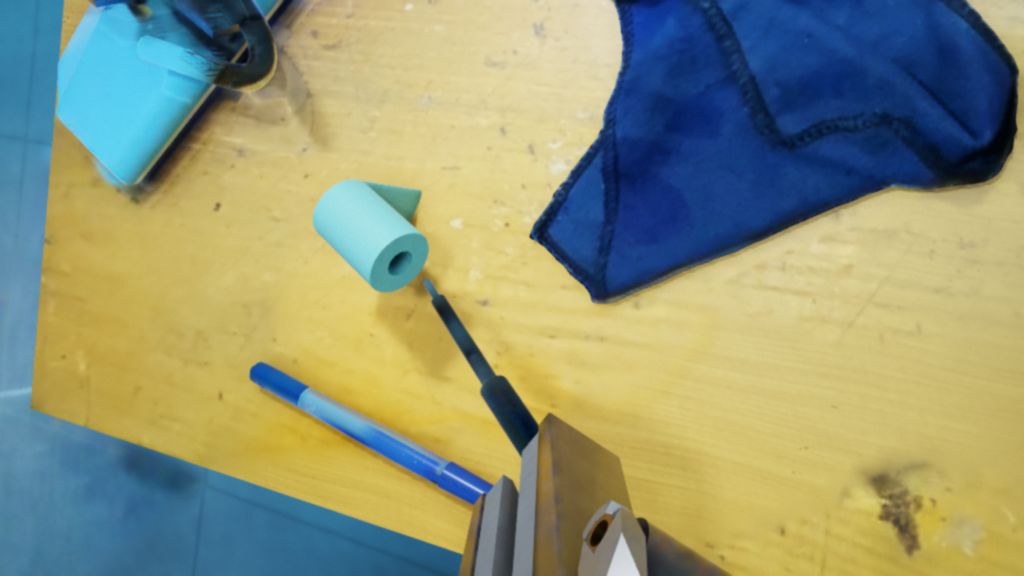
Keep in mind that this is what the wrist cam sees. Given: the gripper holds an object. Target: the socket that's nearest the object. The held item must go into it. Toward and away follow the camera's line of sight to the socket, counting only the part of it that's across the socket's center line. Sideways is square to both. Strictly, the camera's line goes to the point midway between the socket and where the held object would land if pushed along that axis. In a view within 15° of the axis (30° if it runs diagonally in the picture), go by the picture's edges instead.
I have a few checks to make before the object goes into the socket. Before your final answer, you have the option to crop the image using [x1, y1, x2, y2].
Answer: [370, 220, 540, 390]
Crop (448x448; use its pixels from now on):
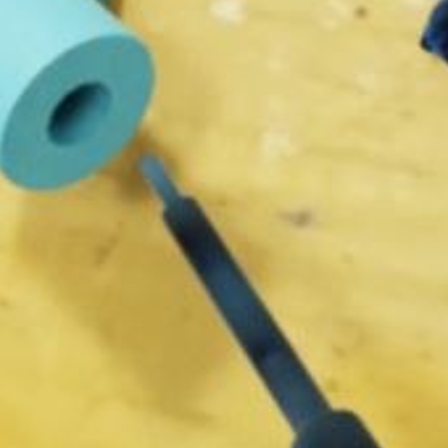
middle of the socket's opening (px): [79, 114]
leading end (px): [149, 163]
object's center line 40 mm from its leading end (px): [300, 392]
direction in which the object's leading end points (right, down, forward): [-0.47, -0.61, 0.64]
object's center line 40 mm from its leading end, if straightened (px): [373, 374]
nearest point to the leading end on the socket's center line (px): [145, 176]
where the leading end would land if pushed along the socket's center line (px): [83, 101]
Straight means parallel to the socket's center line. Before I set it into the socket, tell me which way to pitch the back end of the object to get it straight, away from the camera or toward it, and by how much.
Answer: Away from the camera by 10.9°
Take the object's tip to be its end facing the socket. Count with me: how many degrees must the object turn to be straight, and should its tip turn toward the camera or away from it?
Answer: 10.9 degrees, toward the camera.
